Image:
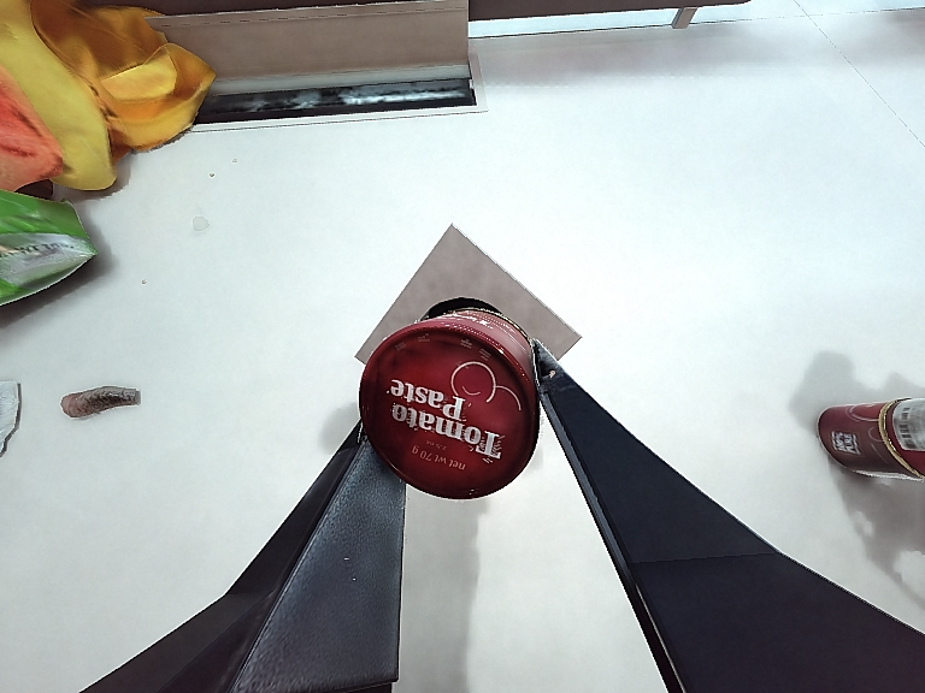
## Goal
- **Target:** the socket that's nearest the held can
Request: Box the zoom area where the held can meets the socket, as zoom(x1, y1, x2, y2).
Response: zoom(330, 210, 610, 490)
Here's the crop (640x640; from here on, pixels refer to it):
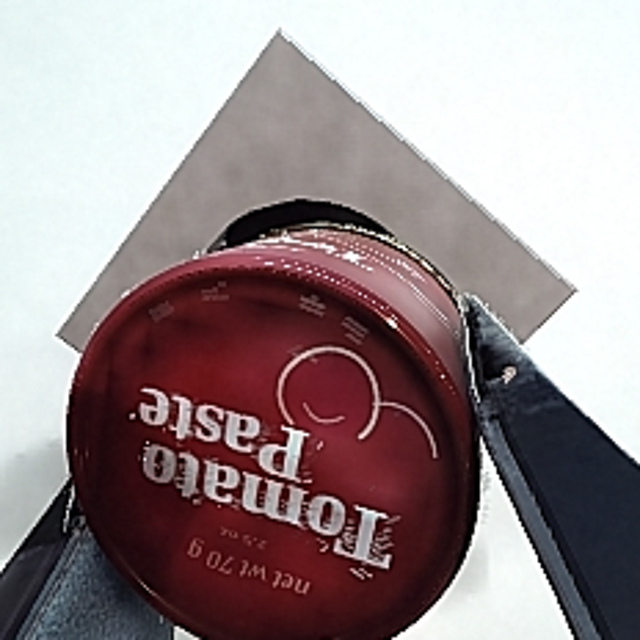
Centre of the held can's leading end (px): [325, 377]
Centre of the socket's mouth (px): [309, 319]
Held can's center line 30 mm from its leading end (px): [273, 445]
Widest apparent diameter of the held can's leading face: 311 px
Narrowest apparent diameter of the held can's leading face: 288 px
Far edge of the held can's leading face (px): [293, 511]
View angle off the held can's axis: 22 degrees
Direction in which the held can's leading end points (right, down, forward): [0.26, -0.20, 0.95]
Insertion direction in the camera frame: [0.09, -0.30, 0.95]
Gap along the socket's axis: 38.8 mm
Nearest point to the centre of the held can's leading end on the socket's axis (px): [290, 386]
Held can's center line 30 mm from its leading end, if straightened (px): [311, 469]
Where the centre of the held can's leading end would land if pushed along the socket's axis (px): [335, 311]
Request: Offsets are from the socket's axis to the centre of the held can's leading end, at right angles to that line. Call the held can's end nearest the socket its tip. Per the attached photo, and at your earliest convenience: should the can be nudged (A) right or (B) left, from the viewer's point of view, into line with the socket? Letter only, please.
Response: B
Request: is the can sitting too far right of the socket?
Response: yes
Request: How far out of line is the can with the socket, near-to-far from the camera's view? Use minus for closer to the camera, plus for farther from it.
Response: -3.1 mm
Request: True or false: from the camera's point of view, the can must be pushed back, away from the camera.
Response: True
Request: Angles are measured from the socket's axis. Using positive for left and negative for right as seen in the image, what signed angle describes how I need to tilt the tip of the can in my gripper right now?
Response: 10°
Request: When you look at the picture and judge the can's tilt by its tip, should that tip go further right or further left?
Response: The tip should go further left.
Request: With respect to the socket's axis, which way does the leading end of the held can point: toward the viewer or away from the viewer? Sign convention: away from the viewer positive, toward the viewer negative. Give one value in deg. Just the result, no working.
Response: 4
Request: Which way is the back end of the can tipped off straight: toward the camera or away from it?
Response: The back end is tipped toward the camera.
